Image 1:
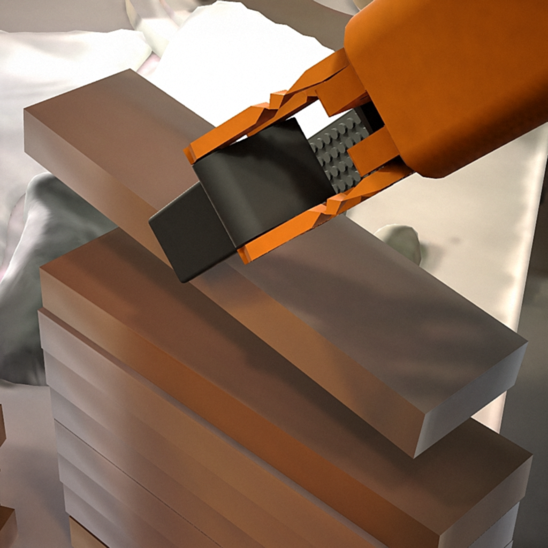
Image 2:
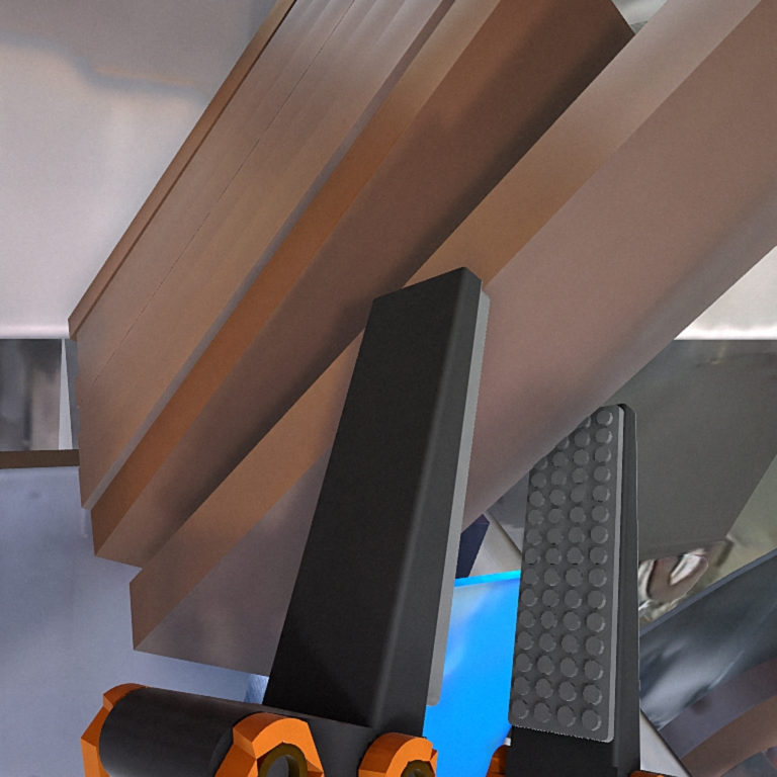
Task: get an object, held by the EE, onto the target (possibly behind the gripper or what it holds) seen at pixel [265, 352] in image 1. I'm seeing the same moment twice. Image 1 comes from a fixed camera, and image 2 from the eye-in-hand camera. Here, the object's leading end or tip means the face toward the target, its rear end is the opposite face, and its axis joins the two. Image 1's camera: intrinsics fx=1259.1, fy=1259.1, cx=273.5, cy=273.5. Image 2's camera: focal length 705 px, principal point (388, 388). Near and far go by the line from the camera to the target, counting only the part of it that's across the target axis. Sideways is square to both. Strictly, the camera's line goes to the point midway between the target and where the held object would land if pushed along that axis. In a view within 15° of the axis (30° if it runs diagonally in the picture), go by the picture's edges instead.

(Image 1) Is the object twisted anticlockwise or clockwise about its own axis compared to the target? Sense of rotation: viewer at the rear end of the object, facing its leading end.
Clockwise

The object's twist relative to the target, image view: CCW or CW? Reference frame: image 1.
CW

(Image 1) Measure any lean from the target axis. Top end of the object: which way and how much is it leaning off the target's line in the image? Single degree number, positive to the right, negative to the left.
5°

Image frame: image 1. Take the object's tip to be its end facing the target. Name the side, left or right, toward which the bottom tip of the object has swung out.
left

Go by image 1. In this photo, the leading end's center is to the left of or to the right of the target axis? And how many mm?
Left, 5.5 mm

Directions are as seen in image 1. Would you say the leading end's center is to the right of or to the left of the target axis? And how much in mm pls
Left, 5.5 mm

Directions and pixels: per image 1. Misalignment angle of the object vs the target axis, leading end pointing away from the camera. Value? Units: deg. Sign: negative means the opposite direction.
4

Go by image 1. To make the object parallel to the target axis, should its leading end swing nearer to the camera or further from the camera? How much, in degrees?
Nearer, 4°

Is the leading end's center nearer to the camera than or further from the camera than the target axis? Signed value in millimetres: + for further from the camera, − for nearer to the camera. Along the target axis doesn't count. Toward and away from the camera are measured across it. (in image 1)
9.4

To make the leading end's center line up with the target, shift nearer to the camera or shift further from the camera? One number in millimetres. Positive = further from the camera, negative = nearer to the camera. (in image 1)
-9.4

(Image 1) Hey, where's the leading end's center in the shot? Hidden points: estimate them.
(250, 259)

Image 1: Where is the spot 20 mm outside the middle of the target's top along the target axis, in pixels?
(266, 302)

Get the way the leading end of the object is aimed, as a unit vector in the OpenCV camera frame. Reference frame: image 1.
[-0.11, 0.76, 0.64]

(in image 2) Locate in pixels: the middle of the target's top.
(370, 321)

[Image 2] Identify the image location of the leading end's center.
(463, 351)

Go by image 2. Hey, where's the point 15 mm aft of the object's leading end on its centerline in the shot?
(493, 394)

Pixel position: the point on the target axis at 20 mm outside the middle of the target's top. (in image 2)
(403, 361)

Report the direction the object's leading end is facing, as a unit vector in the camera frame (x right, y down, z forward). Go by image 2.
[-0.32, -0.60, 0.74]

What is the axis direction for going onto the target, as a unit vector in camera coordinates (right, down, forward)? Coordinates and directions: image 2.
[-0.38, -0.52, 0.77]

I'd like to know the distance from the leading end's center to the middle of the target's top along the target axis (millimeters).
29.8 mm

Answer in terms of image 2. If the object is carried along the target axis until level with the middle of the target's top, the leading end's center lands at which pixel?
(405, 292)

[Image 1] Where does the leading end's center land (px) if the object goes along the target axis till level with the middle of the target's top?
(248, 333)
